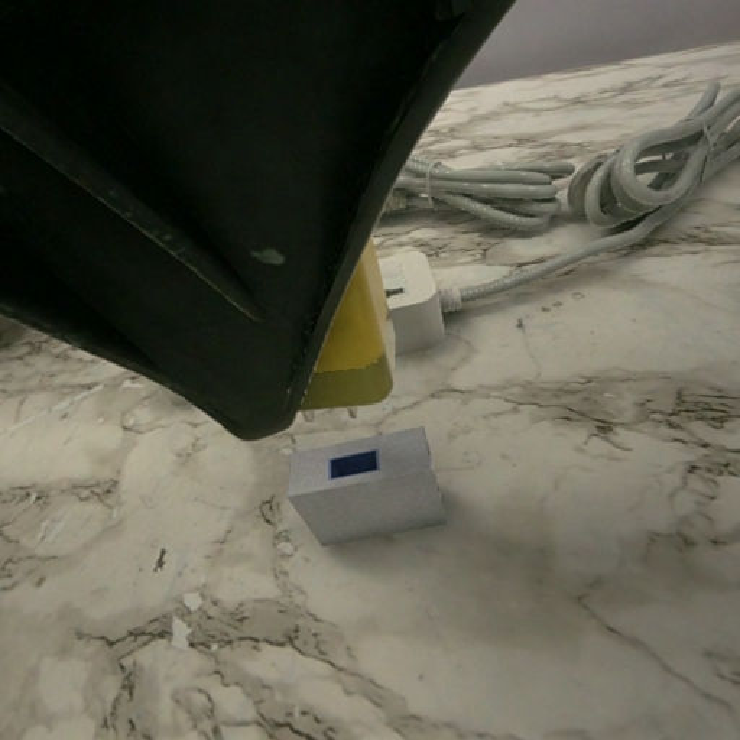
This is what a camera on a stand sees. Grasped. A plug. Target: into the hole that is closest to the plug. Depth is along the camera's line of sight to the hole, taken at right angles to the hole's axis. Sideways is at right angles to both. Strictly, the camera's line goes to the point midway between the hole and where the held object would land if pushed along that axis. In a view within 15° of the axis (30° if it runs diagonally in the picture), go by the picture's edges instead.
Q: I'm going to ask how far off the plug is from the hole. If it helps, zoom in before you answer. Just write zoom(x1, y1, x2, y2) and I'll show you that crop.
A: zoom(280, 340, 450, 510)
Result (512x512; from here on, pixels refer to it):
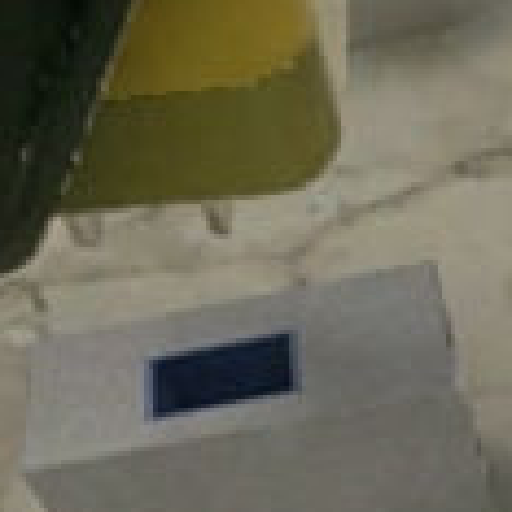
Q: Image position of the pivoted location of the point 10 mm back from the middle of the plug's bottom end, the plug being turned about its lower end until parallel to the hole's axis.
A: (127,156)
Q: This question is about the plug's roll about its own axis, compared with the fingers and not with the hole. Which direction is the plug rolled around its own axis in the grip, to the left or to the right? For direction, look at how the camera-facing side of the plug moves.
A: left
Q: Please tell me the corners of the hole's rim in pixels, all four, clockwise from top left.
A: (152,360), (288,332), (294,390), (152,418)
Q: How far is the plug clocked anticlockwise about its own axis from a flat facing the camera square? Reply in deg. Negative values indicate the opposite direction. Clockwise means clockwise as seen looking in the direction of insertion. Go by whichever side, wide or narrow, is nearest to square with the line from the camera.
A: -24
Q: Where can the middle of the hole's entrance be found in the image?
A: (221,374)
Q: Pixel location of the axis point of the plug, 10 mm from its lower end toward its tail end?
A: (129,156)
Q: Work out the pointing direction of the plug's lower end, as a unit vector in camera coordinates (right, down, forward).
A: [0.21, 0.70, 0.69]
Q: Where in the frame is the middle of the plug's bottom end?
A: (160,227)
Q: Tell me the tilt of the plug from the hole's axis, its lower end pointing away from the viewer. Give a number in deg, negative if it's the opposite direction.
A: 1
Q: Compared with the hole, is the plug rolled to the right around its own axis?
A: no
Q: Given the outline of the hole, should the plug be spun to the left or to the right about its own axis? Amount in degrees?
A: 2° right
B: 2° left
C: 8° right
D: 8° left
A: C
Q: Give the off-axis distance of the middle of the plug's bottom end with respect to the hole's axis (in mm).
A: 2.0
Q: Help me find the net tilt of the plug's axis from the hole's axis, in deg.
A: 1
